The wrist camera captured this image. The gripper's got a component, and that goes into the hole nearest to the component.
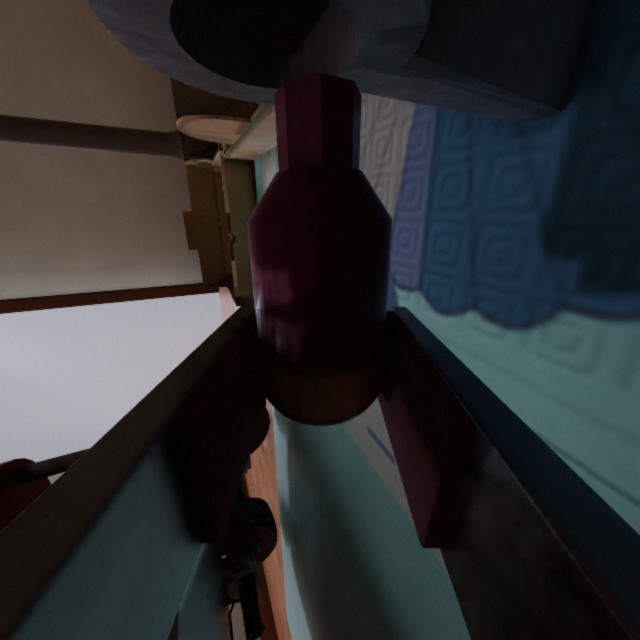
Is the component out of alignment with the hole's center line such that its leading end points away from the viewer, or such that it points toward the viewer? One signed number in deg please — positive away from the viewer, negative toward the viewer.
1

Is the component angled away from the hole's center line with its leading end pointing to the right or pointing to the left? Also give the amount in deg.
1 degree left

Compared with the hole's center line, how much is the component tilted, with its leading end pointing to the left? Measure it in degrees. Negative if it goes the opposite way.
1

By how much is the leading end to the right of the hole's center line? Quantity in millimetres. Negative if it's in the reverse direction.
8.5

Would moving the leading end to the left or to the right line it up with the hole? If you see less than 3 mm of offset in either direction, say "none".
left

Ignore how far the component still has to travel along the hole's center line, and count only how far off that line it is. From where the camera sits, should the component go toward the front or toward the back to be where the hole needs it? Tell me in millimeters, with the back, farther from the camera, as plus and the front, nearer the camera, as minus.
+2.8 mm

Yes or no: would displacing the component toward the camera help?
No
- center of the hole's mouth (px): (270, 47)
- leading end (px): (318, 95)
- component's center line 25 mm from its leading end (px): (320, 236)
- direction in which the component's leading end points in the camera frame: [-0.02, -0.94, -0.35]
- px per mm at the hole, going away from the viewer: 3.3
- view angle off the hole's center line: 66 degrees
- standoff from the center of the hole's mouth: 7.6 mm
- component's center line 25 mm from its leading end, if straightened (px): (317, 236)
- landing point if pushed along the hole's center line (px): (318, 41)
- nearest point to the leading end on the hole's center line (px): (273, 99)
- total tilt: 1 degree
